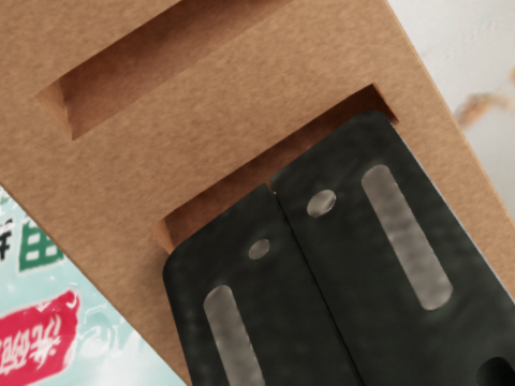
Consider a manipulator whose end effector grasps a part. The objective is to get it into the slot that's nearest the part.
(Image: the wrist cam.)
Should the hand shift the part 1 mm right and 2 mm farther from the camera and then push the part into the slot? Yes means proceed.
No. That move goes the wrong way. Tilt the part's back end 2° farther from the camera, pivoting on its leading end. Roll it 4° clockwise, as seen from its back end. Shift the part 1 mm right and 2 mm closer to the camera. Then slide it straight in.
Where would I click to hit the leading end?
(282, 198)
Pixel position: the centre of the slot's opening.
(276, 173)
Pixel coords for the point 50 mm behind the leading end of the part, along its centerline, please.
(350, 342)
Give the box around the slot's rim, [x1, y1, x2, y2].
[146, 80, 399, 266]
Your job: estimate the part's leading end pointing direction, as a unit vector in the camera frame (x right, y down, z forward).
[-0.33, -0.39, 0.86]
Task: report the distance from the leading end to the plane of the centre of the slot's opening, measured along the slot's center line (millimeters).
6 mm
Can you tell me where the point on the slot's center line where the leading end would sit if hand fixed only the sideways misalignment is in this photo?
(283, 188)
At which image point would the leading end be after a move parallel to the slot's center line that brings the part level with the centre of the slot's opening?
(275, 183)
